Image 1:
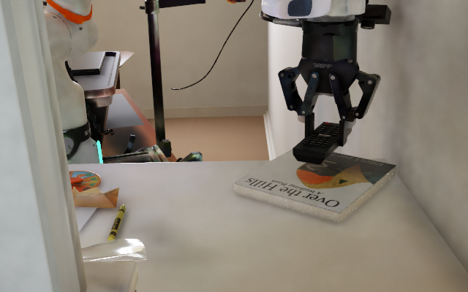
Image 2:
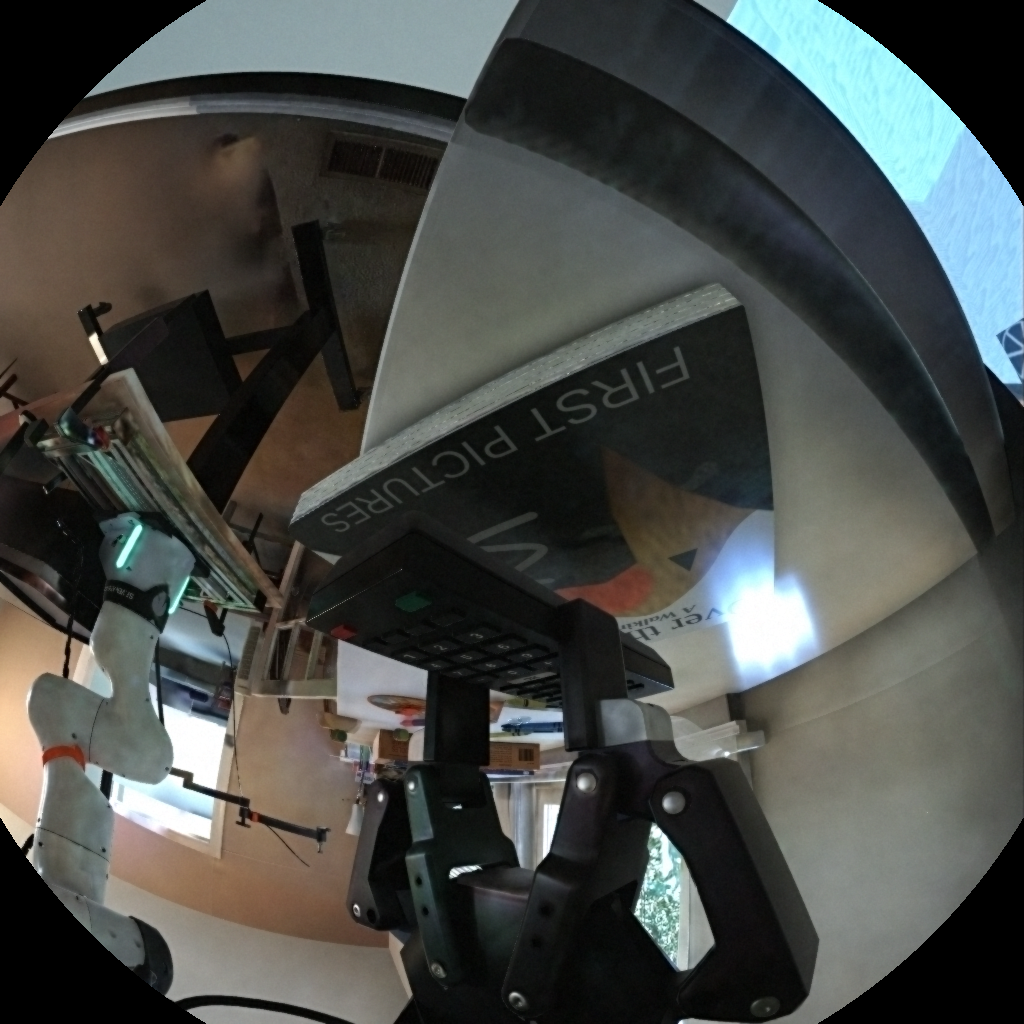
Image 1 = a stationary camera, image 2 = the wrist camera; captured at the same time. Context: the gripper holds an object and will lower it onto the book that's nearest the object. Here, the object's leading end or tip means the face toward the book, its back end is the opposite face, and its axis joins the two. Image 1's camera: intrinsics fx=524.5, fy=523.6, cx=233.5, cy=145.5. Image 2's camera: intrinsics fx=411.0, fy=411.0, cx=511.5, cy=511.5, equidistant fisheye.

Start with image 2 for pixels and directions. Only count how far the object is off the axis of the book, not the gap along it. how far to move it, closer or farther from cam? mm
farther, 26.4 mm
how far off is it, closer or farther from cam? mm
closer, 26.4 mm
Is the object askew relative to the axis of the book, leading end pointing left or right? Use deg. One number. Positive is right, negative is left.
-1
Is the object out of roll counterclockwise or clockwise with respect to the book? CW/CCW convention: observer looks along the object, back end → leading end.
counterclockwise
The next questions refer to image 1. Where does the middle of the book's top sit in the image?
(316, 173)
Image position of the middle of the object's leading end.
(323, 148)
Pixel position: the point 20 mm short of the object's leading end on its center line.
(324, 135)
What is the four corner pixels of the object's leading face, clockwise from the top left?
(295, 161), (325, 134), (348, 137), (321, 165)
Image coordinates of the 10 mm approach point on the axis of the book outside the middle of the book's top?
(316, 166)
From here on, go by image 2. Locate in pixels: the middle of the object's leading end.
(531, 619)
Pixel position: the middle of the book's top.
(583, 584)
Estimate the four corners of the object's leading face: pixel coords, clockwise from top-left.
(333, 559), (415, 501), (656, 648), (584, 669)
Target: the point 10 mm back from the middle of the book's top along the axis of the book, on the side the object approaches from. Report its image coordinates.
(585, 606)
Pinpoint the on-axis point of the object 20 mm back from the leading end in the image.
(533, 678)
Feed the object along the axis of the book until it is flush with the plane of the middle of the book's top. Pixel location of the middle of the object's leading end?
(530, 552)
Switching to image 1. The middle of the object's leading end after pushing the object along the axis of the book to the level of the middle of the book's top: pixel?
(323, 165)
